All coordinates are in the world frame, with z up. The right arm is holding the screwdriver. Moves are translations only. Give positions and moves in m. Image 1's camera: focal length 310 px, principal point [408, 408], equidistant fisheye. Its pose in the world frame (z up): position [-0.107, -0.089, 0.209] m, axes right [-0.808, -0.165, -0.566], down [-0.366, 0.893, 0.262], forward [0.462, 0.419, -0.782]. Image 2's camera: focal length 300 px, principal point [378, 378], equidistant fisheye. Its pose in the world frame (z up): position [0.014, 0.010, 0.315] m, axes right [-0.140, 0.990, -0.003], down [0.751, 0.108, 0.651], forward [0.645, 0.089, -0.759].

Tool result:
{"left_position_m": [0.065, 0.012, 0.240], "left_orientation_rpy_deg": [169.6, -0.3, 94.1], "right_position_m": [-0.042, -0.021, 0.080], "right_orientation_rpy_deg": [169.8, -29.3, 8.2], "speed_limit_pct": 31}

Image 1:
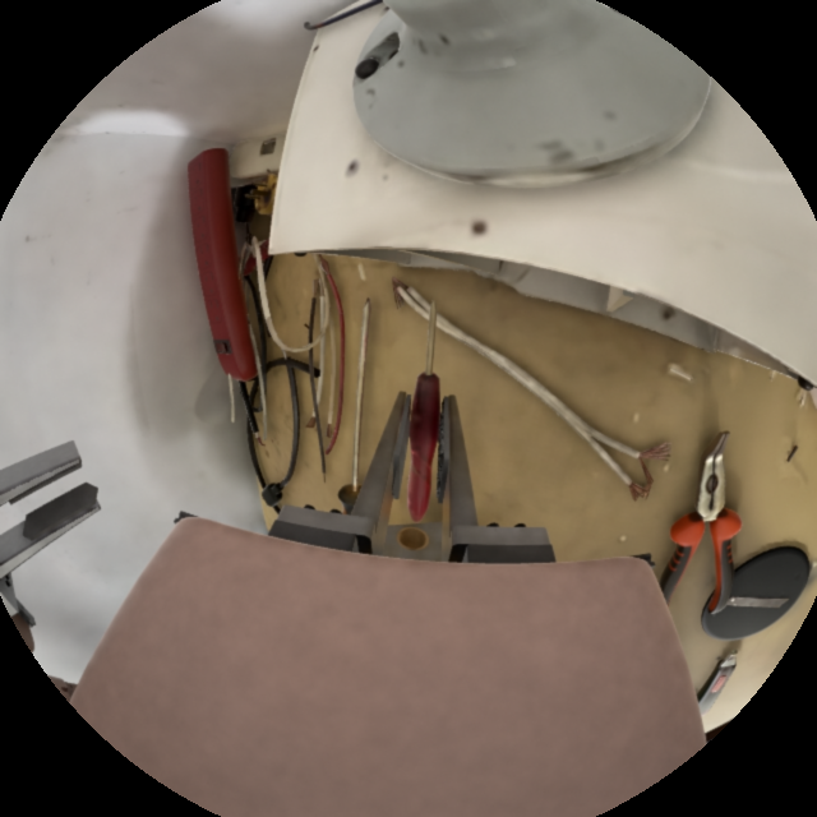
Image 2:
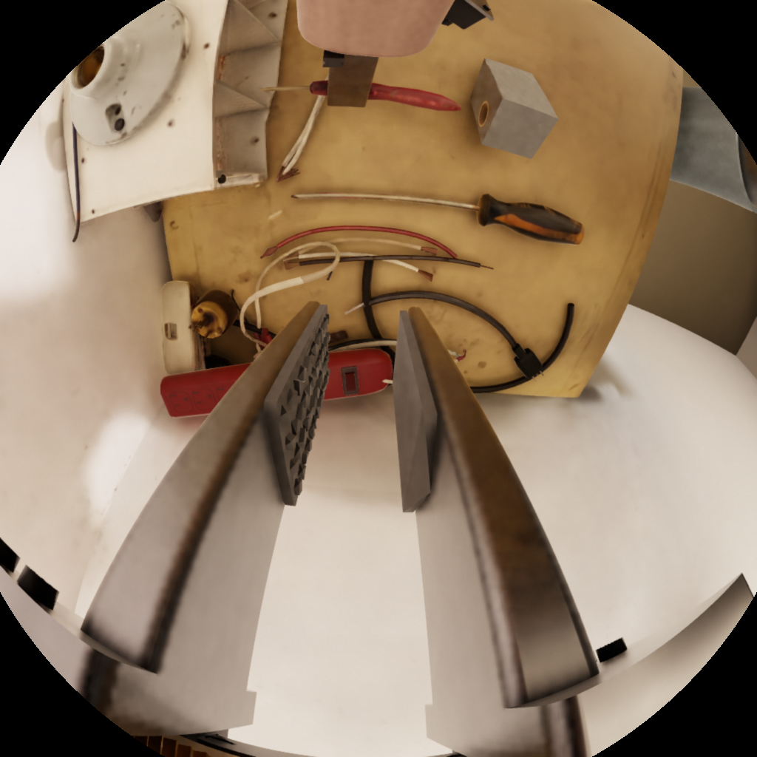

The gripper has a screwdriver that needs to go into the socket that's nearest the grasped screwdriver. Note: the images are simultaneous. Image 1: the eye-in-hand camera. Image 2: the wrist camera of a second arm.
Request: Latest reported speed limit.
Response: 31%
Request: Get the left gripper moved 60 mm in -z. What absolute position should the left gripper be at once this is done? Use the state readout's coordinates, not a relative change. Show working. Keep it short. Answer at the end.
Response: Now at [0.065, 0.012, 0.240]
Move by [0.000, 0.000, -0.060]
x: 0.065 + 0.000 = 0.065
y: 0.012 + 0.000 = 0.012
z: 0.240 - 0.060 = 0.180
Final answer: [0.065, 0.012, 0.180]
